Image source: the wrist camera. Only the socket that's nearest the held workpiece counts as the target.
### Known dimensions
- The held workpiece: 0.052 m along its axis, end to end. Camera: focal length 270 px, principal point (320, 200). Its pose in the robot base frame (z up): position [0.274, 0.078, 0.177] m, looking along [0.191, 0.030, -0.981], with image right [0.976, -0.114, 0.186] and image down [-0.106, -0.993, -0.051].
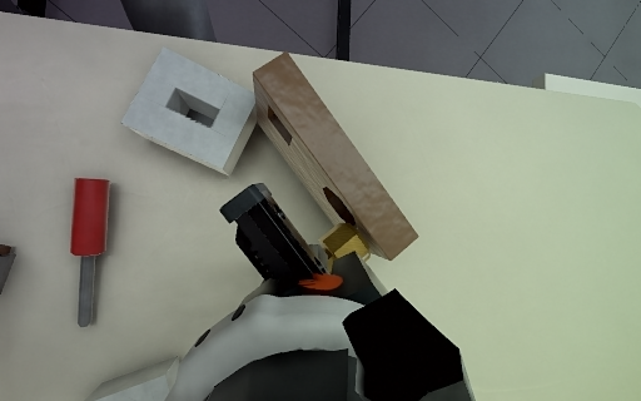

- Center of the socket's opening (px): (339, 208)
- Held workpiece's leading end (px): (357, 237)
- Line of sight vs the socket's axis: 77 degrees
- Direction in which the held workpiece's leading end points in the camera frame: [0.78, -0.60, 0.21]
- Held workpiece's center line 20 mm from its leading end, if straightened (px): (332, 257)
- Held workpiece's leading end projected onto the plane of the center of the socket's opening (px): (360, 234)

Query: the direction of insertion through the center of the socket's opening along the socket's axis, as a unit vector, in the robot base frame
[0.86, 0.51, 0.00]

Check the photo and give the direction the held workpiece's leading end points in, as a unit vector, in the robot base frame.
[0.86, 0.51, -0.03]

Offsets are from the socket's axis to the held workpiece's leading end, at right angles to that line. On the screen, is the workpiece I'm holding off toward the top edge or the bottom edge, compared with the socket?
bottom

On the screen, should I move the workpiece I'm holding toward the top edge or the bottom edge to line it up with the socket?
top

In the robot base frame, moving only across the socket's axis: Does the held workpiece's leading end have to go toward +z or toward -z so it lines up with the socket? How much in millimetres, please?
Unclear from this view: probably between 7 mm -z and 6 mm +z. I'd look again from closer, or from another side.
